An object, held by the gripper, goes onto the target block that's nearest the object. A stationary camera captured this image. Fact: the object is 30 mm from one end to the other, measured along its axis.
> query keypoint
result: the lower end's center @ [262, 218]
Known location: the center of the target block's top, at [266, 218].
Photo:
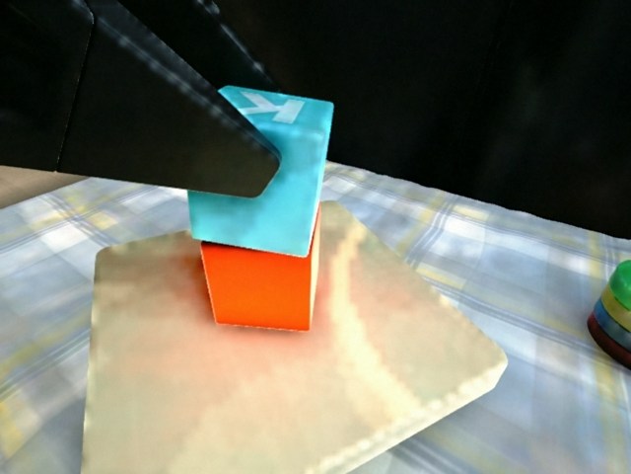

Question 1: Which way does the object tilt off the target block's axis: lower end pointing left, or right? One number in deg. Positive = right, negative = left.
-6
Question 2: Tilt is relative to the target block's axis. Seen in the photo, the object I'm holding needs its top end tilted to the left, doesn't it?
Yes
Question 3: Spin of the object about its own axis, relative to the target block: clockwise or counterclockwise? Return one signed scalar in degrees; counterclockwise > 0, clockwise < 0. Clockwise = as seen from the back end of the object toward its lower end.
-1
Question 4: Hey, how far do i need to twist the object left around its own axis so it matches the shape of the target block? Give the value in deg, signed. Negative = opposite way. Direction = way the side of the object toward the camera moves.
-1
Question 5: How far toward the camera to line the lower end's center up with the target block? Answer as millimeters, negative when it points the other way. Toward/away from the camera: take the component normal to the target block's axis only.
-3
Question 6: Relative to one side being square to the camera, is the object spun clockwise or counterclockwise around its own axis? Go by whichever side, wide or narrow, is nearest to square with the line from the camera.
Clockwise
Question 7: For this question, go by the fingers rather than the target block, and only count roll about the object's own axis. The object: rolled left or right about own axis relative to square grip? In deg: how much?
Left, 2°
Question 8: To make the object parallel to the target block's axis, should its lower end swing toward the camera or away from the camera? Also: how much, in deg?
Toward, 2°
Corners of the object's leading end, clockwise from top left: [228, 187], [319, 202], [307, 259], [190, 239]
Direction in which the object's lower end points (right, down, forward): [-0.13, 0.81, 0.57]
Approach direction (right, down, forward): [-0.03, 0.83, 0.56]
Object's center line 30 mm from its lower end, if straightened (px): [254, 106]
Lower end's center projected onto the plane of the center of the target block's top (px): [262, 223]
